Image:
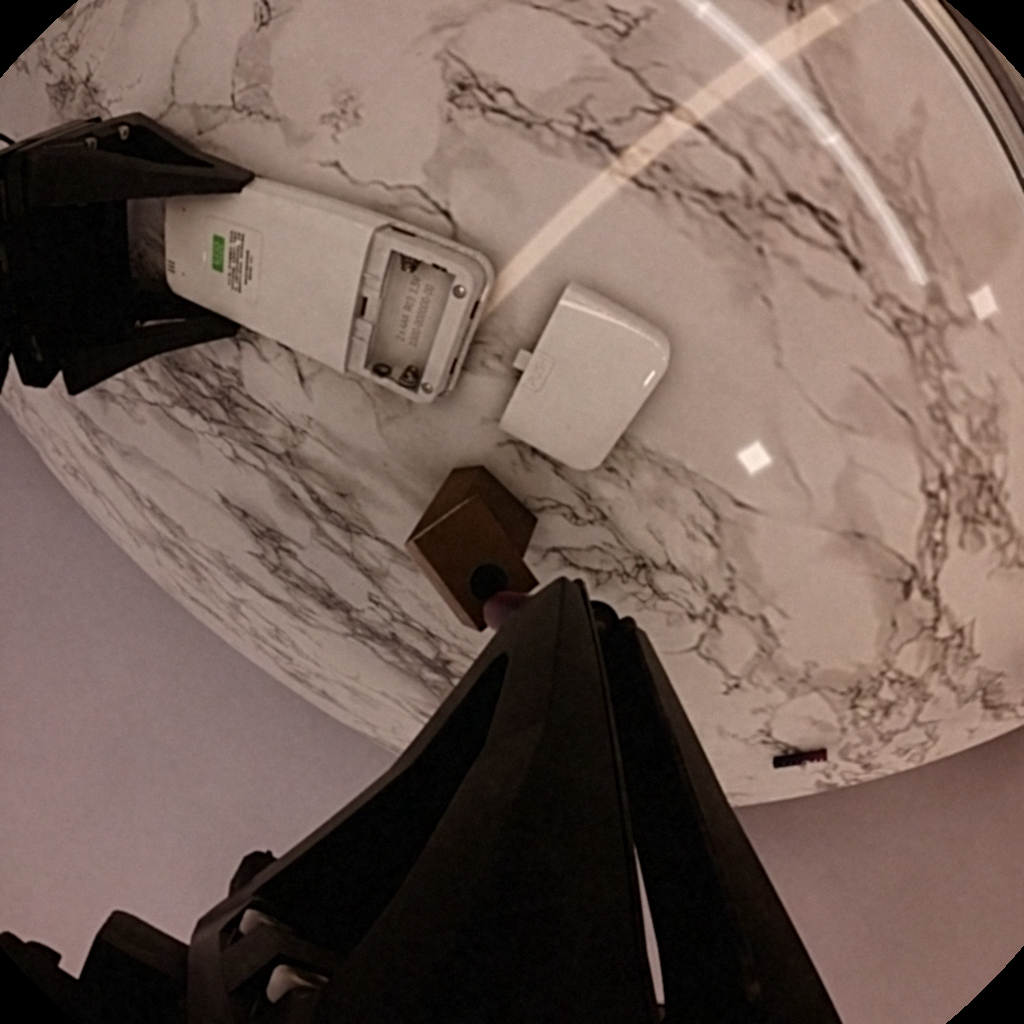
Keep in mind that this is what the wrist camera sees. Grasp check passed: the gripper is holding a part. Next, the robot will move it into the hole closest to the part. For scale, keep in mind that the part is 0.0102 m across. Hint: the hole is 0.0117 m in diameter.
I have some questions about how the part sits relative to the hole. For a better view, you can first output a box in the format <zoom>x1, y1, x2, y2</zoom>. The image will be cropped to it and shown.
<zoom>420, 530, 550, 660</zoom>
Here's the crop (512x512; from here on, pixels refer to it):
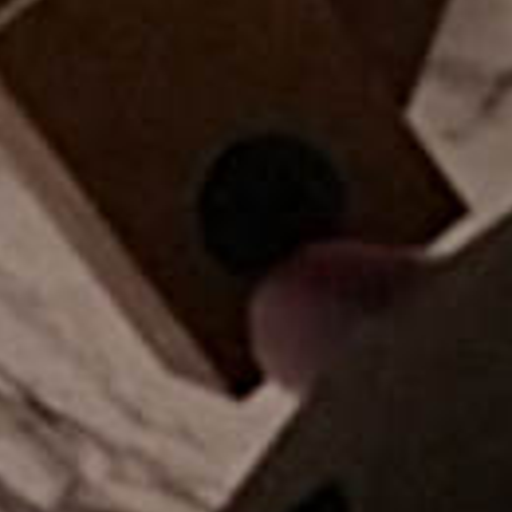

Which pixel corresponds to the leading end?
(326, 324)

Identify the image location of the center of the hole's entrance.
(273, 209)

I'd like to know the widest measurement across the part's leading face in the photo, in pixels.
167 px

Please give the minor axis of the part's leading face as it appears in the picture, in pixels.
157 px

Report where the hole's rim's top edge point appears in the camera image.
(284, 133)

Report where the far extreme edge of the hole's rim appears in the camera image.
(345, 220)

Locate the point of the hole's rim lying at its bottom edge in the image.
(261, 285)

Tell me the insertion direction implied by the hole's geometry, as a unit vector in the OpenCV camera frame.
[-0.34, 0.13, 0.93]

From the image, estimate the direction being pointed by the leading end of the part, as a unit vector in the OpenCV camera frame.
[-0.35, 0.12, 0.93]

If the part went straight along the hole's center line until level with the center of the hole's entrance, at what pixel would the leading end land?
(210, 295)

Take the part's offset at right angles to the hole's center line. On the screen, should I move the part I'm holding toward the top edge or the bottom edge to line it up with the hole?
top

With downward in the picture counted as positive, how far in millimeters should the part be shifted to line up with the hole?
-7.2 mm

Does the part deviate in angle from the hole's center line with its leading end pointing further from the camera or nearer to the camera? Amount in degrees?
Nearer, 1 degree

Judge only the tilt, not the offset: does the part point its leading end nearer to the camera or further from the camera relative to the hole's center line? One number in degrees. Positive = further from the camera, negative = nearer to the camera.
-1

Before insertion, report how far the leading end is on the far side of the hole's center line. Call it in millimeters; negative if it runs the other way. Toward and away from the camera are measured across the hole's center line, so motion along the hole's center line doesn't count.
-3.9

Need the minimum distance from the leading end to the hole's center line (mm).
8.2 mm
